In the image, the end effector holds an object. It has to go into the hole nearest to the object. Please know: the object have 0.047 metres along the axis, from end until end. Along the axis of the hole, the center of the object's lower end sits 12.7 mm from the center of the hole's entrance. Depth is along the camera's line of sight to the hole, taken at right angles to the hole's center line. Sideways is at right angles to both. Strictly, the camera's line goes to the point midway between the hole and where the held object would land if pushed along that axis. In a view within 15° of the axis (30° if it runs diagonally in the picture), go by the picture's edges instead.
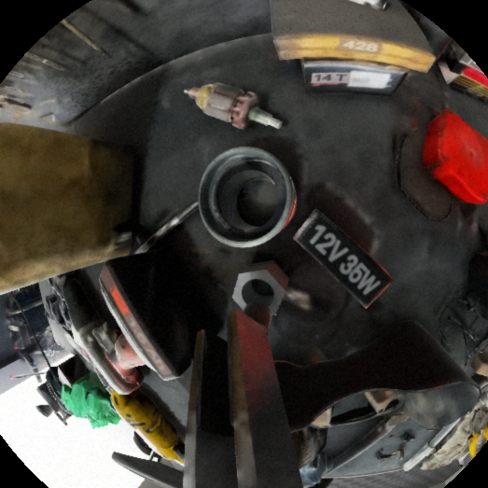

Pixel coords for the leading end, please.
[257, 314]
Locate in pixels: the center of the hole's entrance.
[257, 294]
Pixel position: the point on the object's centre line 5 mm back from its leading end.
[255, 318]
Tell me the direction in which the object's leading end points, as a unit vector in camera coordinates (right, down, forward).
[0.24, -0.27, 0.93]
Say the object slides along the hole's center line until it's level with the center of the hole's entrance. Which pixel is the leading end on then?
[261, 306]
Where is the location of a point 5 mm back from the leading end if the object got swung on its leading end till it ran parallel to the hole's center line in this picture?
[255, 317]
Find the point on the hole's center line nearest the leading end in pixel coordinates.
[253, 301]
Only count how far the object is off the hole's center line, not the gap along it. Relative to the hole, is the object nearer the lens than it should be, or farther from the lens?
Farther
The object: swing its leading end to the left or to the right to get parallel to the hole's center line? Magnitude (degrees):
5° right
